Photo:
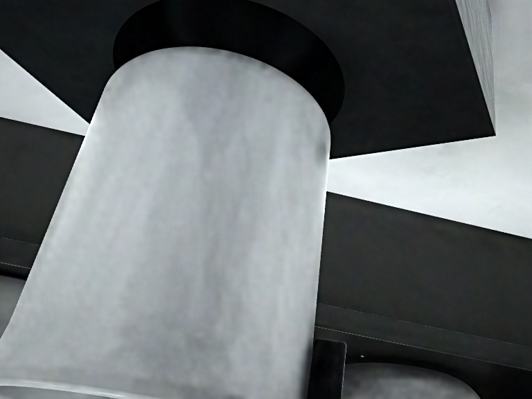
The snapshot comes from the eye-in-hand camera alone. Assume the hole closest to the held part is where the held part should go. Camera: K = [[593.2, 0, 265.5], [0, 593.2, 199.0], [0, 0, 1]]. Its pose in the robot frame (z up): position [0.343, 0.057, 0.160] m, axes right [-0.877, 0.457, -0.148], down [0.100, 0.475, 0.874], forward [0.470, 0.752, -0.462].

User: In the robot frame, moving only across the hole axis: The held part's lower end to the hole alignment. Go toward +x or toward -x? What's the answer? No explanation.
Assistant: +x

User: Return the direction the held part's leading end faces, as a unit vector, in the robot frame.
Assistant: [-0.02, -0.01, -1.00]

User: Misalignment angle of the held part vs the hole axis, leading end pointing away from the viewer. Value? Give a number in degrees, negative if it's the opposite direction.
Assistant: -1

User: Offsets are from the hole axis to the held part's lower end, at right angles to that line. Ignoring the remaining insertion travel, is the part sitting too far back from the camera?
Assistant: No.

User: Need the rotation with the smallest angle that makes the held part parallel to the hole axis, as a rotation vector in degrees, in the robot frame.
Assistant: [0, -1, 0]
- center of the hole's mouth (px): (228, 84)
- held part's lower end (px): (219, 115)
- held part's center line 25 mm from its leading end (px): (201, 193)
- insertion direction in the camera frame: [0.15, -0.87, 0.46]
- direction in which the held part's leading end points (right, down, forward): [0.16, -0.88, 0.45]
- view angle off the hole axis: 52 degrees
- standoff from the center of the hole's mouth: 14 mm
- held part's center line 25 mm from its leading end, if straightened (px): (202, 192)
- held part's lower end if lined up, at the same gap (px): (219, 122)
